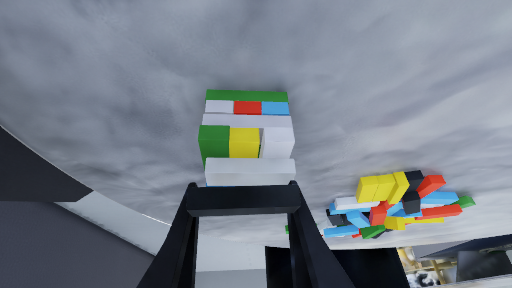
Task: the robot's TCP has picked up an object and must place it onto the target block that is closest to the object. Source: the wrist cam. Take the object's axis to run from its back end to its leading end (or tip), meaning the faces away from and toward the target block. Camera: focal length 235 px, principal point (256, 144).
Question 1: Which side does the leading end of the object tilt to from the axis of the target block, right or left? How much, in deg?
left, 1.1°
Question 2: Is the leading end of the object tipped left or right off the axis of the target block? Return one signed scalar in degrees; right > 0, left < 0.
-1.1
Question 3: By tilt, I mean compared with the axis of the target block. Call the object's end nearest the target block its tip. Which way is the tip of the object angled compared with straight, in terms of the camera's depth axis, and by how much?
Toward the camera, 7.7°
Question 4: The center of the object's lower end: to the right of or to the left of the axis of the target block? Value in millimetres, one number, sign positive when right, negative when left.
-0.3
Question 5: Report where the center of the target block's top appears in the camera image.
(244, 150)
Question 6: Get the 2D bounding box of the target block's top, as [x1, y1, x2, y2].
[228, 141, 260, 158]
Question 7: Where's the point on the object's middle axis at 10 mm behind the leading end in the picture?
(244, 211)
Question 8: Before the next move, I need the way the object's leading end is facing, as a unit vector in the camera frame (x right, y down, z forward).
[-0.05, -0.88, 0.47]
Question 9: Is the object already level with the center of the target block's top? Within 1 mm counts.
no
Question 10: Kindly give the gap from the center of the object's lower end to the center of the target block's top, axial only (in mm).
23.7 mm
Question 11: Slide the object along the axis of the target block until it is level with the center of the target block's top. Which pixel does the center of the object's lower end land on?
(243, 150)
